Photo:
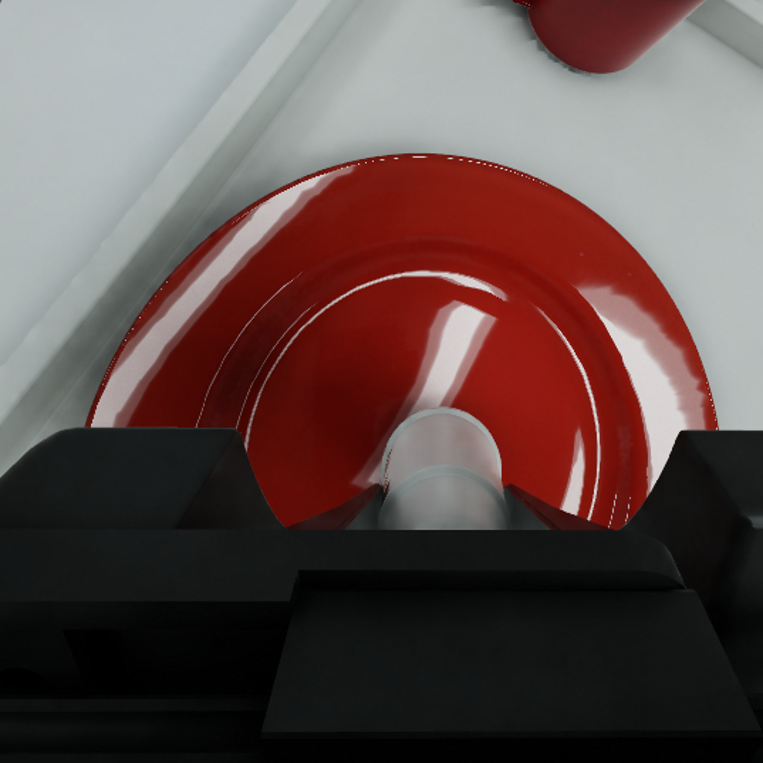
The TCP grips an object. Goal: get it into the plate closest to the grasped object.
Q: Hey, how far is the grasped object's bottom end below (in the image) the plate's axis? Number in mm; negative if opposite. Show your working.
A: Leading end at (441, 468), plate at (440, 477)
Gap along the axis ≈ 8.0 mm
Pushed straight in, it lands at (437, 462)
Its miss has a component of 15.0 px up in the image
Scale that way ≈ 2.76 px/mm
Offset = 15.0 / 2.76 = 5.4 mm
Answer: -5.4
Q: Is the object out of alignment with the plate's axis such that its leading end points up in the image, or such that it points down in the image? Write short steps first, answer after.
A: Leading end at (441, 468)
30 mm back along its center line: (443, 507)
If it were straight, that would be at (460, 495)
The difference has a component of 10.9 px down in the image
At about 3.49 px/mm, that's 10.9 / 3.49 = 3.1 mm
Its back end leans asin(3.1 / 30) = 6° that way, so its leading end points up in the image
Answer: Up
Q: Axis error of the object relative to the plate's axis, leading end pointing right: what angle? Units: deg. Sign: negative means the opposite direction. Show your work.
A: Leading end at (441, 468)
30 mm back along its center line: (443, 507)
If it were straight, that would be at (460, 495)
The difference has a component of 16.4 px left
At about 3.06 px/mm, that's 16.4 / 3.06 = 5.4 mm
Its back end leans asin(5.4 / 30) = 10° that way, so its leading end points right
Answer: 10
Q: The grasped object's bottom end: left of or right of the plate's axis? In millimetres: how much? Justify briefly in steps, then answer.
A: Leading end at (441, 468), plate at (440, 477)
Gap along the axis ≈ 8.0 mm
Pushed straight in, it lands at (437, 462)
Its miss has a component of 3.5 px left
Scale that way ≈ 2.47 px/mm
Offset = 3.5 / 2.47 = 1.4 mm
Answer: Left, 1.4 mm
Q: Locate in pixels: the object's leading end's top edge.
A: (441, 406)
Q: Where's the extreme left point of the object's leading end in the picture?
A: (381, 467)
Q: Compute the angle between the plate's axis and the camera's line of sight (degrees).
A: 20°
